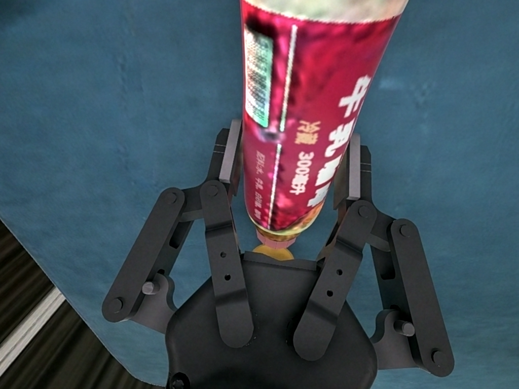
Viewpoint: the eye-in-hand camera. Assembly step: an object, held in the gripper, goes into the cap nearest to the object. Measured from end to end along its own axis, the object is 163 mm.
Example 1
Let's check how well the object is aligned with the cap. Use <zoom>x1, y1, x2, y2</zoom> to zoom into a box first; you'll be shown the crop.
<zoom>150, 70, 380, 300</zoom>
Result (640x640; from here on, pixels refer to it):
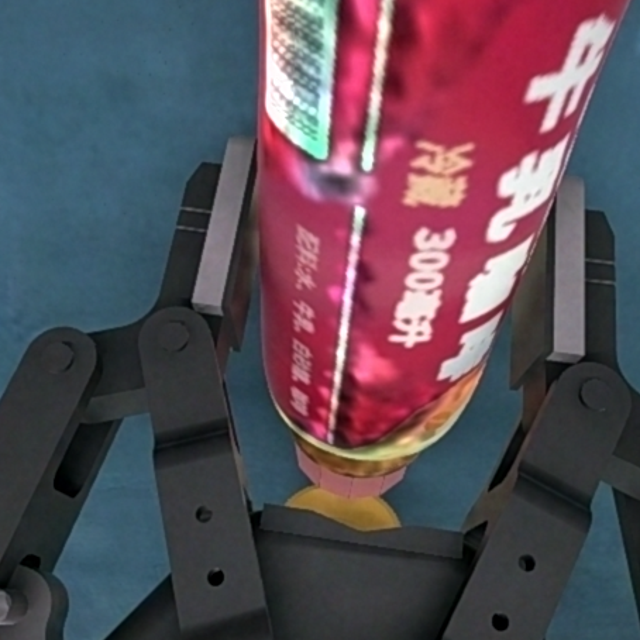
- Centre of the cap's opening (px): (339, 527)
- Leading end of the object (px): (352, 447)
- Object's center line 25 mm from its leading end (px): (361, 395)
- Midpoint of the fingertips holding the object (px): (396, 195)
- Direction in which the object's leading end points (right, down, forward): [-0.05, 0.64, 0.77]
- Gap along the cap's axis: 29.8 mm
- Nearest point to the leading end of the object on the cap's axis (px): (350, 455)
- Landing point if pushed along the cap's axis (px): (341, 519)

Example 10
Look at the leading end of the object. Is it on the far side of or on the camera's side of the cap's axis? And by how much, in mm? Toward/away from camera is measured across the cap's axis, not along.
3.4 mm to the far side

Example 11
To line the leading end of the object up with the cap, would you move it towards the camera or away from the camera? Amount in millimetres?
3.4 mm towards

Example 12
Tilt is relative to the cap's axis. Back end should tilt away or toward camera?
away

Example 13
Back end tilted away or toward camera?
toward

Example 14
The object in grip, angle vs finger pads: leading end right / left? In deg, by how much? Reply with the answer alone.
0.0°
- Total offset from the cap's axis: 3.4 mm
